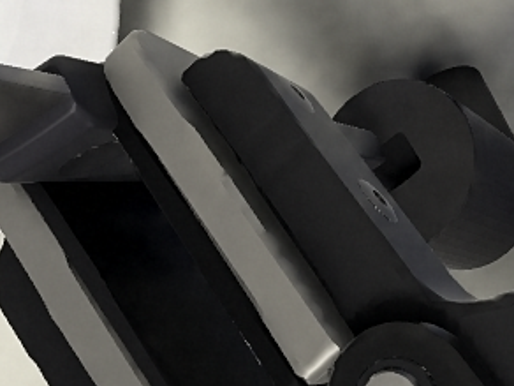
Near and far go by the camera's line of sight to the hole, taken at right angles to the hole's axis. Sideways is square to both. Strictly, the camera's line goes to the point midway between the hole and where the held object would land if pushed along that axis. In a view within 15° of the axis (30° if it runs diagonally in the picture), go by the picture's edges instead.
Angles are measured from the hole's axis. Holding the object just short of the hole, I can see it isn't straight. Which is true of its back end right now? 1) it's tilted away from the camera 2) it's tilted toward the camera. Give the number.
2
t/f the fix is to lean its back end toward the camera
false
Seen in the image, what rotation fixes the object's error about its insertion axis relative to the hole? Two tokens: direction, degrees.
anticlockwise 6.3
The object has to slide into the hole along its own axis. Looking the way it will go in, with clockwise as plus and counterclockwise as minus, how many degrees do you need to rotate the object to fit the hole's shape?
-6.3°
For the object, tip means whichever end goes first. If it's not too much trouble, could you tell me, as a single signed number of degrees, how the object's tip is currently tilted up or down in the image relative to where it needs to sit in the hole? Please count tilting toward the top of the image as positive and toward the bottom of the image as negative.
+4.4°
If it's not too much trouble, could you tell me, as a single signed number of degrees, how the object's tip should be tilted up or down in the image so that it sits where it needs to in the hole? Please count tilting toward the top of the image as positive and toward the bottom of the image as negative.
-4.4°
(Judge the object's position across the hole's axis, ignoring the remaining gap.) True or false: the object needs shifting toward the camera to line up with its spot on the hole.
True
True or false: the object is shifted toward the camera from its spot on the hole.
False
